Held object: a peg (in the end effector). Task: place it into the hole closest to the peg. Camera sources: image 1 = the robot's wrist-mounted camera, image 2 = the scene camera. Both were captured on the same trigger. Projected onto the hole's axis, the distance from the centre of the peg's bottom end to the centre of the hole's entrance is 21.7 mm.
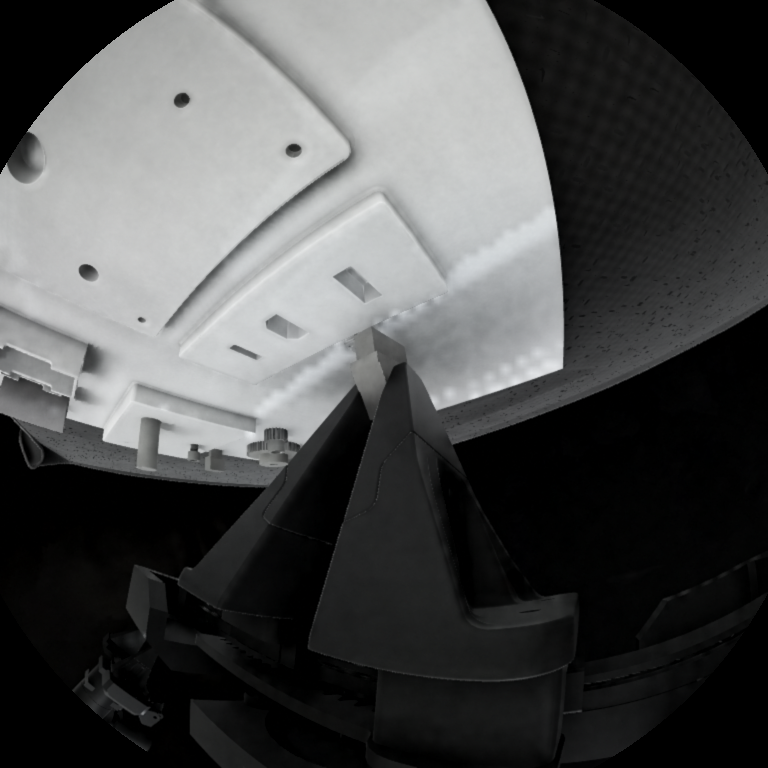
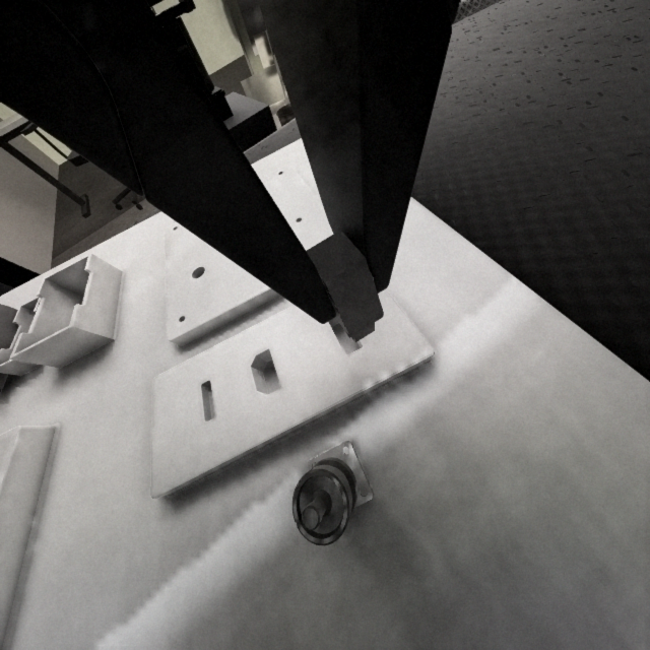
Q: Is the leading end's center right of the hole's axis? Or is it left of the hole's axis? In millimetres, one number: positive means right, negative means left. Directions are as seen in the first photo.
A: 4.8

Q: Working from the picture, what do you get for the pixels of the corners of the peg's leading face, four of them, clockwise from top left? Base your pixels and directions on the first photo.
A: [353, 335], [371, 326], [404, 346], [388, 354]

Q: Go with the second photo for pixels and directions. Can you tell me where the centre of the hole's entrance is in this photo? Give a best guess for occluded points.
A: [343, 331]

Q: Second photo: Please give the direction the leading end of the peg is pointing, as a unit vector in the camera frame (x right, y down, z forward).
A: [0.22, 0.41, 0.89]

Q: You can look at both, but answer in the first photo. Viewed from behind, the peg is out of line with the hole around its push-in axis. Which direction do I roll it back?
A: Clockwise

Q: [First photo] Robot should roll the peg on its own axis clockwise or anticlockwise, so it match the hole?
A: clockwise

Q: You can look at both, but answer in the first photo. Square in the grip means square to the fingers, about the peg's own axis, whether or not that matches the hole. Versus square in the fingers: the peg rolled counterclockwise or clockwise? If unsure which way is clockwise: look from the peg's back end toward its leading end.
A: Counterclockwise

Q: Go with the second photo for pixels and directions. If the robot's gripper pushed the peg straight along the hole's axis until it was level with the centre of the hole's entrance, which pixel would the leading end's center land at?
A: [355, 339]

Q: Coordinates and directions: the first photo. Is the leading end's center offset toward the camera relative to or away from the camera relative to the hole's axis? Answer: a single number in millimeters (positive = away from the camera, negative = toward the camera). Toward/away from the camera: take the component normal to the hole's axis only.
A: 3.5

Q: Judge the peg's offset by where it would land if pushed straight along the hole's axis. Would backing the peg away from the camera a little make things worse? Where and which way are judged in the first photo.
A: Yes

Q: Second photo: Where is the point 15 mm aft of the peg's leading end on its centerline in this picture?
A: [341, 285]

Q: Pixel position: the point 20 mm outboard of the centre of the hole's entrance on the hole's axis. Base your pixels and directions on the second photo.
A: [334, 307]

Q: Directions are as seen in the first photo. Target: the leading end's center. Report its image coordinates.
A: [380, 341]

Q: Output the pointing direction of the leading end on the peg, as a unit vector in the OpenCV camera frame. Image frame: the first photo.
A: [-0.14, -0.92, 0.38]

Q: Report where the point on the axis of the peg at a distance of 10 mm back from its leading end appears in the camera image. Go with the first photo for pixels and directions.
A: [384, 369]

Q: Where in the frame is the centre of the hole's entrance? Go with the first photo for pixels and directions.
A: [358, 286]

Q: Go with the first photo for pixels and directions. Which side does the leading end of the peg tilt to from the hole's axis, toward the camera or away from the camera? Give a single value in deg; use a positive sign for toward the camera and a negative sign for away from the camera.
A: 1

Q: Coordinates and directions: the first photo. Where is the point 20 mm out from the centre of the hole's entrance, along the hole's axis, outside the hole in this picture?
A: [364, 333]

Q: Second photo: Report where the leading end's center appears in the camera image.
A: [348, 313]

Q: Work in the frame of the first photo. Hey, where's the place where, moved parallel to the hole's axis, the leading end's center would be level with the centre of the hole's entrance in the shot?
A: [372, 291]

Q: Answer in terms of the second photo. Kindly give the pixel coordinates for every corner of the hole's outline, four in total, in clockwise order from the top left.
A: [326, 317], [341, 310], [363, 347], [346, 355]
